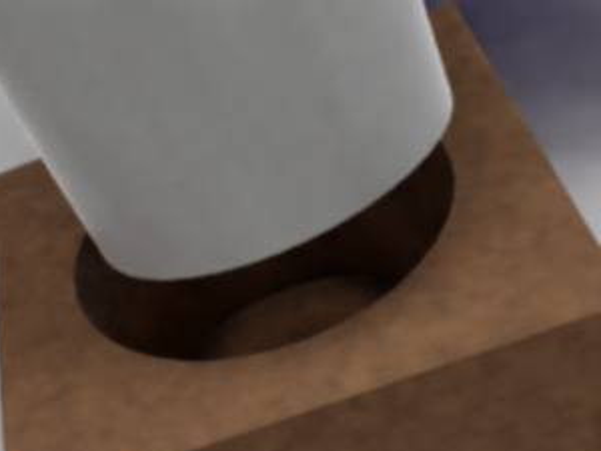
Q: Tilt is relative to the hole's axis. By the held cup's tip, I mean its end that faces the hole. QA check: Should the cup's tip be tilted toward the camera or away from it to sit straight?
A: The tip should be tilted 11° away from the camera.

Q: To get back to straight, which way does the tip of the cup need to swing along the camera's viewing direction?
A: Away from the camera

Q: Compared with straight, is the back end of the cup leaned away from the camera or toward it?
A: Away from the camera

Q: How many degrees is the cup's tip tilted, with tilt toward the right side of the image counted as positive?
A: 4°

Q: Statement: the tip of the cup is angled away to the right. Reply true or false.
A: true

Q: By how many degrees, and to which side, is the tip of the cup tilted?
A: 4° to the right

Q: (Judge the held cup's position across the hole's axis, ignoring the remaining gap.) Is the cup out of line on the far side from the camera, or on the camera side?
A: On the camera side, 6.0 mm.

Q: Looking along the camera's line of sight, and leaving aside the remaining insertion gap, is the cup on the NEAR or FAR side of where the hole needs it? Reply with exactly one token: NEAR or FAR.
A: NEAR

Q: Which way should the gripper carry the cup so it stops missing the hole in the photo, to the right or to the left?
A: It should carry it to the left.
